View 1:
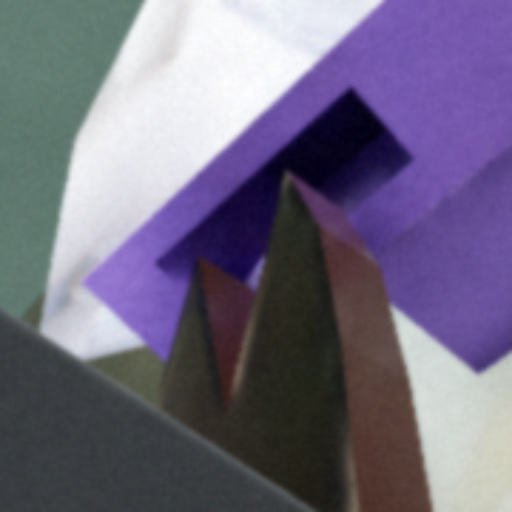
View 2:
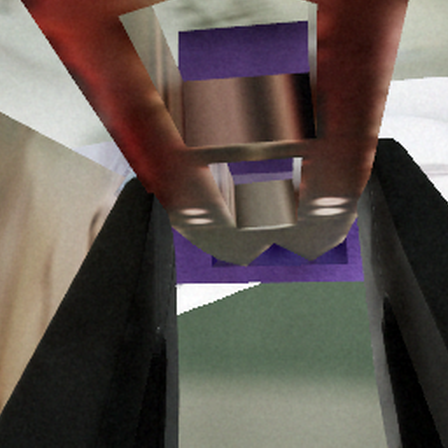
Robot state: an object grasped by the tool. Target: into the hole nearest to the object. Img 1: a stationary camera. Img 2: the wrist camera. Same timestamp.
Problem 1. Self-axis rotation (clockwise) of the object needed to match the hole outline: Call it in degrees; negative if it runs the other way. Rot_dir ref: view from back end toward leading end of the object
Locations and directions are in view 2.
3
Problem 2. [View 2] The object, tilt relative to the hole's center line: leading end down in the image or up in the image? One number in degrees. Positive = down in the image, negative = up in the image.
22
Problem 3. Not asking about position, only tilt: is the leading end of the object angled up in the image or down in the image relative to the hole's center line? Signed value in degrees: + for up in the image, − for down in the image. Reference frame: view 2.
-22
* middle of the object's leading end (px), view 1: (270, 230)
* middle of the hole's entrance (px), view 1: (279, 213)
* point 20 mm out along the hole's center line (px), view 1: (205, 314)
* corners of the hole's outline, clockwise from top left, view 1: (154, 263), (350, 86), (414, 159), (216, 324)
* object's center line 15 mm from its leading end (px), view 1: (265, 366)
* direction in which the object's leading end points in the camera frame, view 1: [-0.10, -0.73, 0.68]
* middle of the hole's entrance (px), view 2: (277, 244)
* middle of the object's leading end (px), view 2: (275, 247)
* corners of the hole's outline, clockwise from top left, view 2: (209, 225), (345, 220), (348, 263), (212, 267)
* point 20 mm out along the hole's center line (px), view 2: (265, 272)
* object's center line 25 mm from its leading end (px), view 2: (269, 216)
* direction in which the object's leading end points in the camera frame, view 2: [0.12, 0.32, 0.94]
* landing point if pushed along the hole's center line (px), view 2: (277, 243)
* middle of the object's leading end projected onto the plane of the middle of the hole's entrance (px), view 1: (280, 215)
